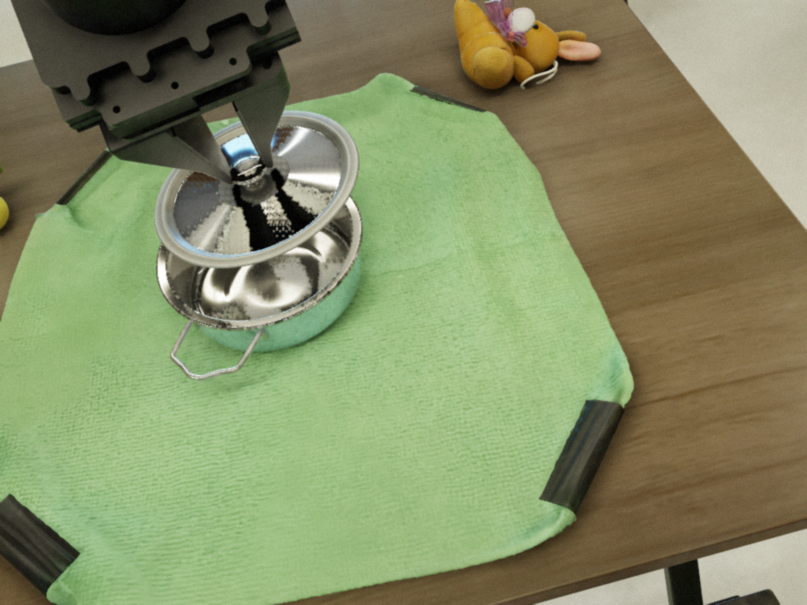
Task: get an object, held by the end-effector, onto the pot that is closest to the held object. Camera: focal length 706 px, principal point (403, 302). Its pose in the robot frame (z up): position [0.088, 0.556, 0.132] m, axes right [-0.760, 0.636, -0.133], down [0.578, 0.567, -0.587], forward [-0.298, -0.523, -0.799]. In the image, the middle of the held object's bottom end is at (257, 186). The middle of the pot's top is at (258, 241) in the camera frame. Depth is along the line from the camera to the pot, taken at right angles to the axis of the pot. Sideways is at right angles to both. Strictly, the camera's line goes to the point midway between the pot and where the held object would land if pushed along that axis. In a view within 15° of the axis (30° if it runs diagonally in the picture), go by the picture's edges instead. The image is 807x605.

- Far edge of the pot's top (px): (231, 177)
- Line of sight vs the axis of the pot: 45°
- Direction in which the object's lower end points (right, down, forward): [0.22, 0.58, 0.78]
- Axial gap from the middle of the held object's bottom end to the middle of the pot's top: 22 mm

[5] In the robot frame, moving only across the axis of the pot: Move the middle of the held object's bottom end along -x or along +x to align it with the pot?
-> +x

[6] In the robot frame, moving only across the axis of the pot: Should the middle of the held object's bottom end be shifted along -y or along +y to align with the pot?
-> +y

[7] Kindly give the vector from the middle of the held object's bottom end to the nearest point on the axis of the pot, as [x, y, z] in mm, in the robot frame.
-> [12.2, 8.0, 0.0]

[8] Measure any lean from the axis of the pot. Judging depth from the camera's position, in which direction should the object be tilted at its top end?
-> Toward the camera's position

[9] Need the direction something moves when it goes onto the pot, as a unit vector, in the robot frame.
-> [0.00, 0.00, -1.00]

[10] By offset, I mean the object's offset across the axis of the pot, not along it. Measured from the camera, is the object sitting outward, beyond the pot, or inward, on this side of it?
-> Outward

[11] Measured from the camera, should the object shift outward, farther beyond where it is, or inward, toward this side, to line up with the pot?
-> Inward

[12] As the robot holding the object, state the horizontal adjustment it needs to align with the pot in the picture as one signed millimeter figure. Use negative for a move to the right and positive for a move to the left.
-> +9 mm

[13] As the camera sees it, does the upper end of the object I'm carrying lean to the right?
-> No
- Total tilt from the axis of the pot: 5°
